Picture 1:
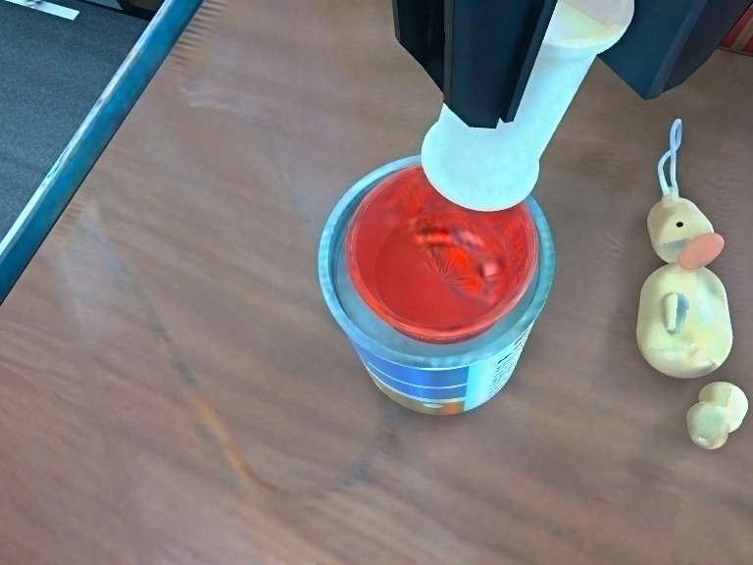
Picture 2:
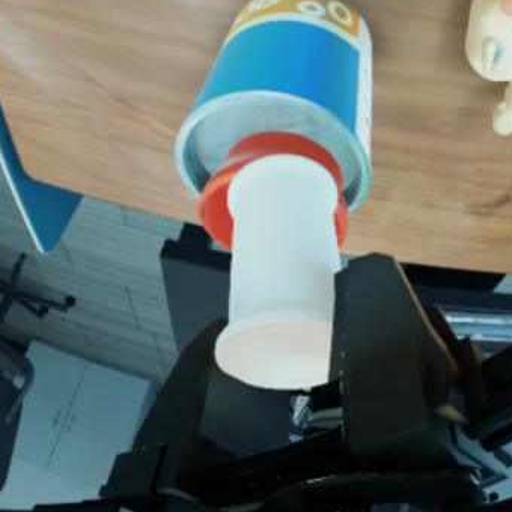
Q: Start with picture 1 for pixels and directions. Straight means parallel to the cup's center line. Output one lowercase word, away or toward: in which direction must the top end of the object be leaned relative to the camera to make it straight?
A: toward
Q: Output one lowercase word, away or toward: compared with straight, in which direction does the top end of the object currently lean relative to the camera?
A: away
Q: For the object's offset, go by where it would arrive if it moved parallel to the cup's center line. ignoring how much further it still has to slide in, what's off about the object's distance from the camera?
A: it's too far
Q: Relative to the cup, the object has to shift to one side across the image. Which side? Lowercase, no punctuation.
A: left
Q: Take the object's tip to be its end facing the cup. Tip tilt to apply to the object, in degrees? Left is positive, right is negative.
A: -12°
